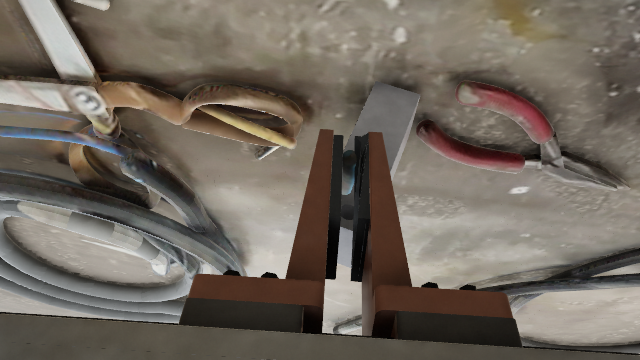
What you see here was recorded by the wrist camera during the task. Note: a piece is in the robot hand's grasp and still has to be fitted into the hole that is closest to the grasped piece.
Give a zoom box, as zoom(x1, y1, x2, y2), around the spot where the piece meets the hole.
zoom(270, 120, 400, 250)
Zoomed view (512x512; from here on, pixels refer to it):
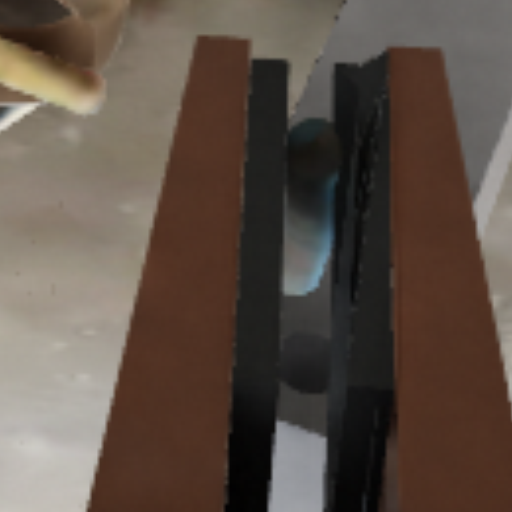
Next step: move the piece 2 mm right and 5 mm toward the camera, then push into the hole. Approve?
No. Tilt the piece's rear end 11.5° away from the camera, pivoting on its leading end. Then make that move, and guide it straight in.
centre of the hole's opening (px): x=309, y=363
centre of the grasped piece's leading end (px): x=294, y=276
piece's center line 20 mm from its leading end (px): x=308, y=188
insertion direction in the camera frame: [-0.03, 0.55, 0.83]
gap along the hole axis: 6 mm
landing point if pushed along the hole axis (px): x=290, y=309
